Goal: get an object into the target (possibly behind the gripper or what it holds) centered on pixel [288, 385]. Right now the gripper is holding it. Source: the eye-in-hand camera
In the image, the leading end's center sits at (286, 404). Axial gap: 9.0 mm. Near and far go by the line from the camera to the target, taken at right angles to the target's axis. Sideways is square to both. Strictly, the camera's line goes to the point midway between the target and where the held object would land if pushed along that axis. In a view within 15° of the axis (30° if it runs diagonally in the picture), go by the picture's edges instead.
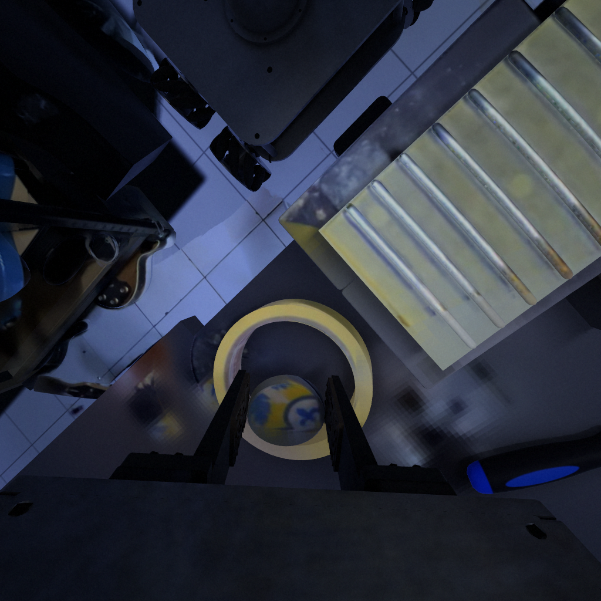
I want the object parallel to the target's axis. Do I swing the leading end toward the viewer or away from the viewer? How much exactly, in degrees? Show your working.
Leading end at (286, 404)
10 mm back along its center line: (286, 416)
If it were straight, that would be at (282, 412)
The difference has a component of 1.1 px away from the viewer
At about 1.58 px/mm, that's 1.1 / 1.58 = 0.7 mm
Its tail end leans asin(0.7 / 10) = 4° that way, so its leading end points toward the viewer
=> away, 4 degrees

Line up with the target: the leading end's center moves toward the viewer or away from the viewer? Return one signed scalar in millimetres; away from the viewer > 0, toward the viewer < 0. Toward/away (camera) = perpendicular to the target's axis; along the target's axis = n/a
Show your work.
Leading end at (286, 404), target at (288, 385)
Gap along the axis ≈ 9.0 mm
Pushed straight in, it lands at (290, 397)
Its miss has a component of 9.7 px away from the viewer
Scale that way ≈ 1.46 px/mm
Offset = 9.7 / 1.46 = 6.6 mm
=> -6.6

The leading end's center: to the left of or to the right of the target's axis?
right

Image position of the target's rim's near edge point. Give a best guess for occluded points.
(319, 330)

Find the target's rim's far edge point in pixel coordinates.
(260, 435)

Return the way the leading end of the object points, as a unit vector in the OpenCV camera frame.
[-0.02, -0.35, 0.94]

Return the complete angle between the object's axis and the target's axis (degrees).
17 degrees
